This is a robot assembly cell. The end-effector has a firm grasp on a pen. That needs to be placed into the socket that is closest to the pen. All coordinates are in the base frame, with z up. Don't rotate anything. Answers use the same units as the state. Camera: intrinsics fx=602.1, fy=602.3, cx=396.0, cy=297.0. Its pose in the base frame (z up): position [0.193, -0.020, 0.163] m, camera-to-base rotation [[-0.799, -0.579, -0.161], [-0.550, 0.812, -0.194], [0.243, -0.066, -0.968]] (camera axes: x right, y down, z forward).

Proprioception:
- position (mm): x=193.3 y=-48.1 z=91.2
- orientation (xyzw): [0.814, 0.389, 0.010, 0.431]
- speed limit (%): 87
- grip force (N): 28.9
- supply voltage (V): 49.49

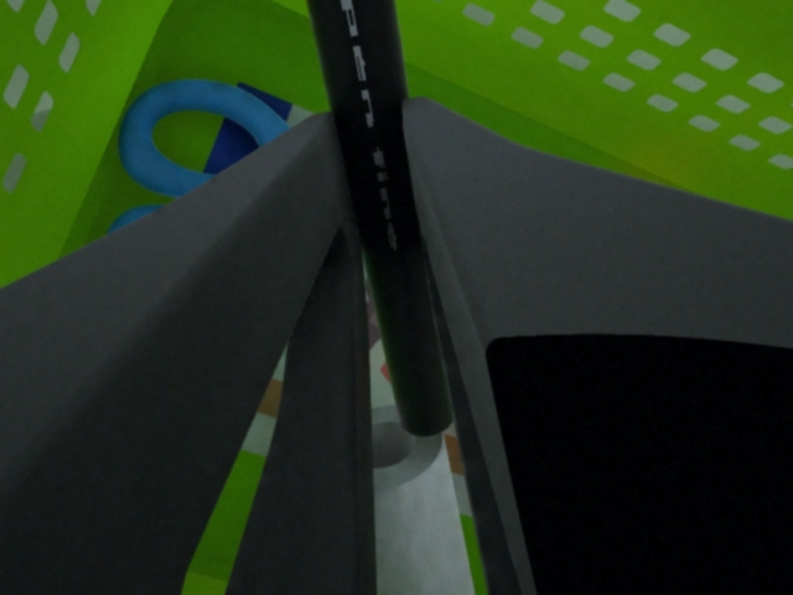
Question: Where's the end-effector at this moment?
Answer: x=193.3 y=-48.1 z=91.2
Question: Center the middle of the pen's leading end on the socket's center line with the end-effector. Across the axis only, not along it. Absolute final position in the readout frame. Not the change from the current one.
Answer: x=199.1 y=-43.1 z=87.7
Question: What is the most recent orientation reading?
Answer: [0.814, 0.389, 0.010, 0.431]
